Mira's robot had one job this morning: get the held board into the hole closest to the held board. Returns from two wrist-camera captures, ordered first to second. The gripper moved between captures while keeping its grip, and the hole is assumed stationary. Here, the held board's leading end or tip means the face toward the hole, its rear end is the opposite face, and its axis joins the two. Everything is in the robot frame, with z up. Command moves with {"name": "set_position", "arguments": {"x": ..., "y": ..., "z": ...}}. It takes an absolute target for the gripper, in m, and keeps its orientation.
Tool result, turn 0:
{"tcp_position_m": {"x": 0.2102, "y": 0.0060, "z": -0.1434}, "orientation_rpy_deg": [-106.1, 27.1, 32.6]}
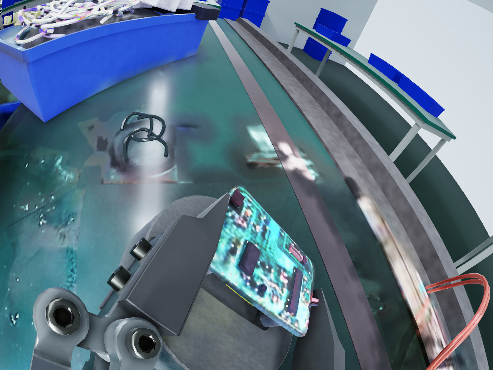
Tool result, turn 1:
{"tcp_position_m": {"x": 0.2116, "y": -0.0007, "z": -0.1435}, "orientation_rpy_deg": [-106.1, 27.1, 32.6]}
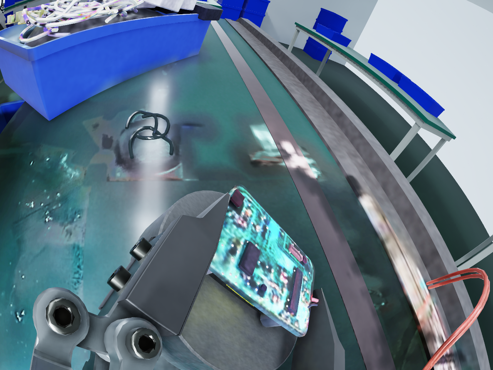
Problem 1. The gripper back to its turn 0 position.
{"name": "set_position", "arguments": {"x": 0.2102, "y": 0.0060, "z": -0.1434}}
